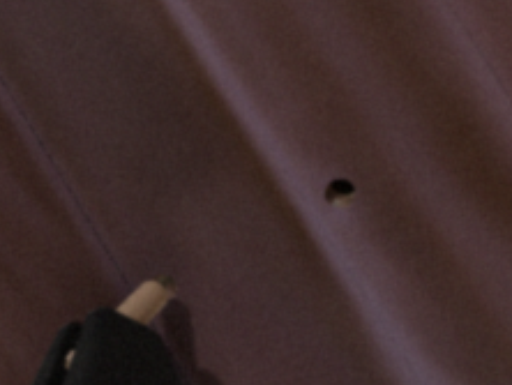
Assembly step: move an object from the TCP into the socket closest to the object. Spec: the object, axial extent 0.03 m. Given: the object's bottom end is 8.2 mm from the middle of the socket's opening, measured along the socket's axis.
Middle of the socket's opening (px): [164, 287]
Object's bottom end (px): [155, 293]
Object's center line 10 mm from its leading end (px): [132, 315]
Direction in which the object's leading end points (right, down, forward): [0.44, -0.23, 0.87]
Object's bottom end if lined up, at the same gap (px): [152, 300]
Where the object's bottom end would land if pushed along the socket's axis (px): [166, 280]

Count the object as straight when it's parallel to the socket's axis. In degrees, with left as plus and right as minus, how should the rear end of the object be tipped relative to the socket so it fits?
-7°
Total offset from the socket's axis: 0.002 m
